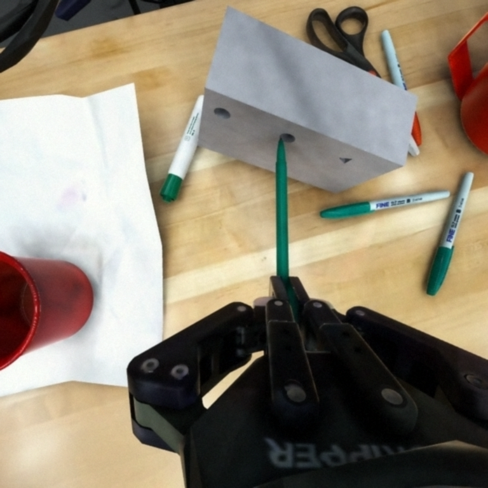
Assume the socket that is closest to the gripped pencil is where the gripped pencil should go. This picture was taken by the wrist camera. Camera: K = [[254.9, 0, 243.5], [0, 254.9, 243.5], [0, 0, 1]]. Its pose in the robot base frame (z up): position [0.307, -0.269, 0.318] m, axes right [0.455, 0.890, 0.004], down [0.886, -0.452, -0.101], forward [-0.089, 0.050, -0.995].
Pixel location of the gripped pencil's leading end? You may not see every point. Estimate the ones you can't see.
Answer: (280, 137)
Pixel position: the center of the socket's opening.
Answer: (287, 138)
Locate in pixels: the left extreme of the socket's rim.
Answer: (279, 136)
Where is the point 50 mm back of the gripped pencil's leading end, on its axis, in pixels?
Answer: (281, 198)
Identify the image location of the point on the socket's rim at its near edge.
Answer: (288, 133)
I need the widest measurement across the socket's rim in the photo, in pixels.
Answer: 16 px
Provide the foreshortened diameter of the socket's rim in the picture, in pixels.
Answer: 9 px
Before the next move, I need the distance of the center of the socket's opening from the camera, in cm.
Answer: 21.2 cm
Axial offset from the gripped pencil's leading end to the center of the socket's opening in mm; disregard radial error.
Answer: 0.2 mm
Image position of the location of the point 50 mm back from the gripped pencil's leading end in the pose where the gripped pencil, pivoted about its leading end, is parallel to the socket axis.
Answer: (265, 199)
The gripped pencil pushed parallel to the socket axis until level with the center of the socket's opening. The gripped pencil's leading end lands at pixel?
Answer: (280, 137)
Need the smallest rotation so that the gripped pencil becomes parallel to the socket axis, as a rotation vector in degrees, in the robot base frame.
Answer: [5, 5, -13]
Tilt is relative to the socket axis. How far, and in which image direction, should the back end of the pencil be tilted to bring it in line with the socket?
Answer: 13° to the left
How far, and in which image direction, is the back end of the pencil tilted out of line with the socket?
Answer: 13° to the right
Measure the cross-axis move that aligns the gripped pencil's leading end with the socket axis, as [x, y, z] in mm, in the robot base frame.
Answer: [3.2, 3.7, 0.8]
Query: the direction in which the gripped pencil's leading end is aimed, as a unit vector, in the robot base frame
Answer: [-0.87, 0.47, -0.12]
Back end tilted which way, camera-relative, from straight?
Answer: Toward the camera.
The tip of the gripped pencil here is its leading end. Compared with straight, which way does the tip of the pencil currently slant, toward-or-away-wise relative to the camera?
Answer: Away from the camera
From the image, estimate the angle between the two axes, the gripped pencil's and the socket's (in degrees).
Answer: 14°
